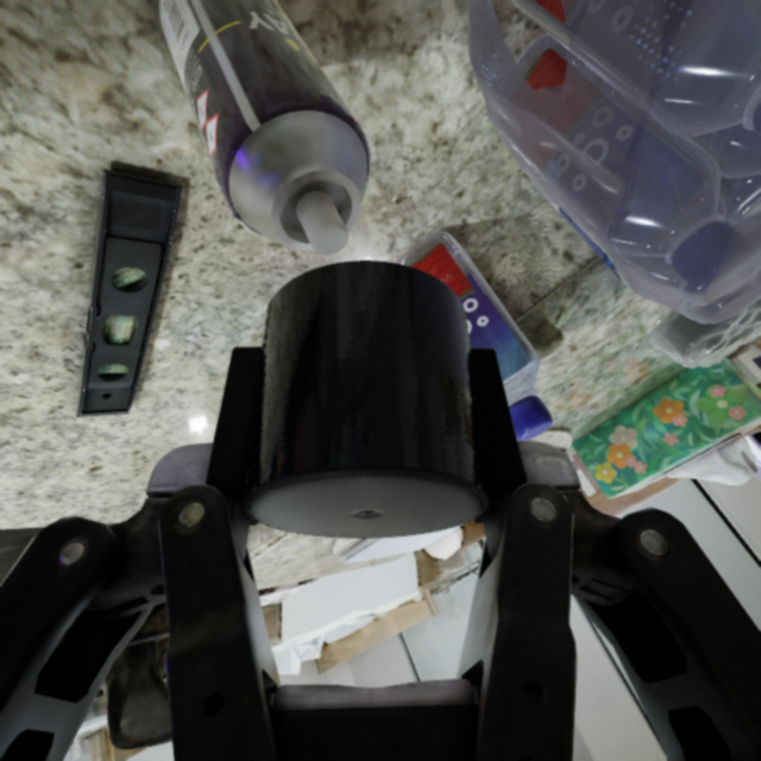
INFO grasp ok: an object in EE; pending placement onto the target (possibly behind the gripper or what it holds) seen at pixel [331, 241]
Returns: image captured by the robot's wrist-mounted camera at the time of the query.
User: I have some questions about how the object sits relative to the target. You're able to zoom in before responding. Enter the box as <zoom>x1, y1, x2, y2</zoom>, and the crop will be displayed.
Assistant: <zoom>140, 210, 520, 590</zoom>
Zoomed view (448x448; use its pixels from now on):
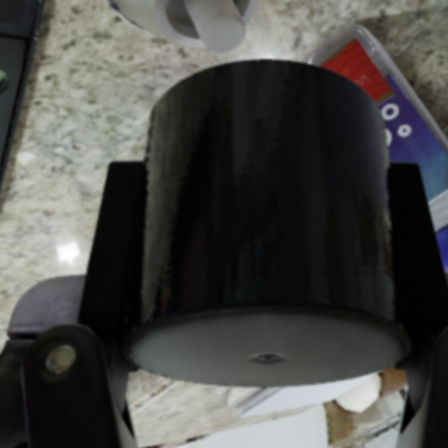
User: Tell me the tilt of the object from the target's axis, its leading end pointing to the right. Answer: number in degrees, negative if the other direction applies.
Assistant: 21
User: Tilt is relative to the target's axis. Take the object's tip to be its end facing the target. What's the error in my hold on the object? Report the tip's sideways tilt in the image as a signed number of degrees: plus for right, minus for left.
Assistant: 21°
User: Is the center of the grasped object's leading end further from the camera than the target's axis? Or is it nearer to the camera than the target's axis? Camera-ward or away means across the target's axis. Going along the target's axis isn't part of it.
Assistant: nearer
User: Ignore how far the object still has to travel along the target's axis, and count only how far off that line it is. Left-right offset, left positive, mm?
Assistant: 2.8 mm
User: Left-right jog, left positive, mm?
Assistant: -2.8 mm
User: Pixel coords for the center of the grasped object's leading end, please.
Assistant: (266, 143)
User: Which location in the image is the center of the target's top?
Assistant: (226, 37)
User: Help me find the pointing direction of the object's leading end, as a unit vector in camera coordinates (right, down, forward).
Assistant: [-0.02, -0.86, 0.50]
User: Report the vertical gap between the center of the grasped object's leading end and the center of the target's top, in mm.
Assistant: 37.8 mm
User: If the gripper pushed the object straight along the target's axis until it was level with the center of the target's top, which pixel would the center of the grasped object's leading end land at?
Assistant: (211, 32)
